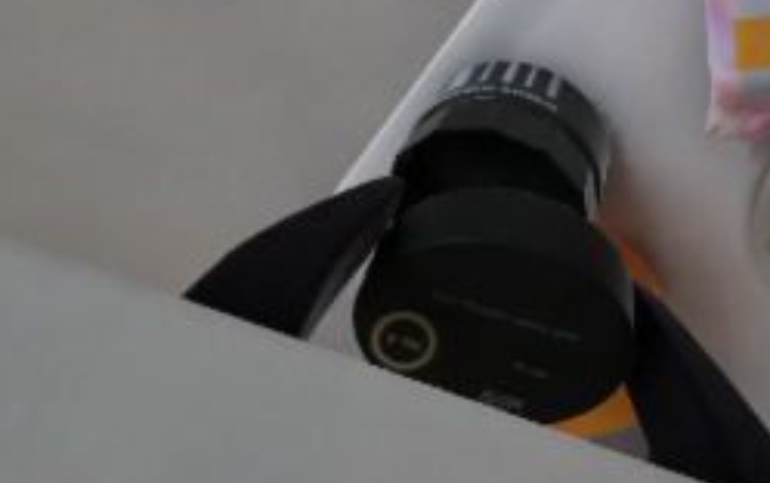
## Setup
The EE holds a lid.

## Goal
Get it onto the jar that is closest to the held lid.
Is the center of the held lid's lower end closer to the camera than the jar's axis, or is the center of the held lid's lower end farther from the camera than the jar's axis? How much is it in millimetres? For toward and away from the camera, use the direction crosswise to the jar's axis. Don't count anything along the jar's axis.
2 mm farther

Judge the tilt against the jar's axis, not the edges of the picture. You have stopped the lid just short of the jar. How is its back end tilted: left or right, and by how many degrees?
Right, 7°

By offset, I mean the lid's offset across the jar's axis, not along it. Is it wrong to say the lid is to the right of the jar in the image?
No

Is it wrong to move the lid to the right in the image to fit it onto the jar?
Yes

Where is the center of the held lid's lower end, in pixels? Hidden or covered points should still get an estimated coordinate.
(501, 287)

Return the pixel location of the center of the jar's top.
(484, 217)

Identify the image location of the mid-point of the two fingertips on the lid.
(505, 255)

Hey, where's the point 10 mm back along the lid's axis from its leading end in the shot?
(496, 315)

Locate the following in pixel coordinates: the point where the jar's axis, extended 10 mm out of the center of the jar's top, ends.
(475, 238)

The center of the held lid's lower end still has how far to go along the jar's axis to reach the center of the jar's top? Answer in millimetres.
21 mm

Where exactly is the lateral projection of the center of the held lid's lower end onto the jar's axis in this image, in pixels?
(464, 266)

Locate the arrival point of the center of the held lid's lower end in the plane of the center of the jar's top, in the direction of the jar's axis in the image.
(518, 236)

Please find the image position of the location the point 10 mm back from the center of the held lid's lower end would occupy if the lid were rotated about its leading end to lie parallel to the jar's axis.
(492, 314)
